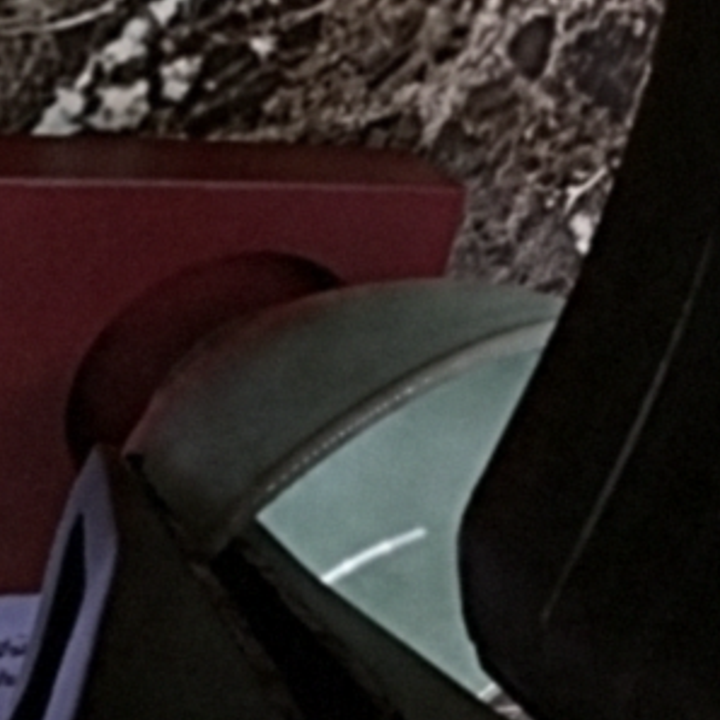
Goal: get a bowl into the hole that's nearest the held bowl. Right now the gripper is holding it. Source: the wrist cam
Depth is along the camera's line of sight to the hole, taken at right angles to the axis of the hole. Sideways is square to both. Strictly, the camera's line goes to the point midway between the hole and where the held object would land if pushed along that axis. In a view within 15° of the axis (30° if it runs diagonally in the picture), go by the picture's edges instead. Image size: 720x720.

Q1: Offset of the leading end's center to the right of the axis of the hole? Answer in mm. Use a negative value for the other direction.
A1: 3.9
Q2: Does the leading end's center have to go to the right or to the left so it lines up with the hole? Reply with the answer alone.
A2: Left
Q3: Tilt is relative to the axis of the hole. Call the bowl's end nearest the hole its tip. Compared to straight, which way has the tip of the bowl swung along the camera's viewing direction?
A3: Toward the camera
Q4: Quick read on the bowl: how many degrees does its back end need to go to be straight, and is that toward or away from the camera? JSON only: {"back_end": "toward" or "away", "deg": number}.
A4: {"back_end": "toward", "deg": 4}
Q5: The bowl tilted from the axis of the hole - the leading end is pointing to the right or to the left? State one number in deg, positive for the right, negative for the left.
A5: -3
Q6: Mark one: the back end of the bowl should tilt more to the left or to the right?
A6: left
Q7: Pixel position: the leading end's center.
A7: (259, 420)
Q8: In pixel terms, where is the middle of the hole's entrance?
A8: (228, 404)
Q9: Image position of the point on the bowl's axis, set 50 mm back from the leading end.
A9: (387, 582)
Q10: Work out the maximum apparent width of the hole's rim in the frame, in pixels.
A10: 332 px
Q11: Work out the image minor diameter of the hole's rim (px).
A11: 249 px
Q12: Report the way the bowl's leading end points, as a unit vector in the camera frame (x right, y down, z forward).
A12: [-0.40, -0.44, 0.81]
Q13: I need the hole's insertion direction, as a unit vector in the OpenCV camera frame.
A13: [-0.32, -0.42, 0.85]
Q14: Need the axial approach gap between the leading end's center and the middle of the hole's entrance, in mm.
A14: 10.9 mm
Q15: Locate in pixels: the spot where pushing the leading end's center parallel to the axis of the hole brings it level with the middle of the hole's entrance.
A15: (240, 391)
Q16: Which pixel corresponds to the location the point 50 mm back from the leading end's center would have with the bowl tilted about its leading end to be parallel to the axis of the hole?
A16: (368, 584)
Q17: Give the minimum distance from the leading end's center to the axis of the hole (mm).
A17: 4.0 mm
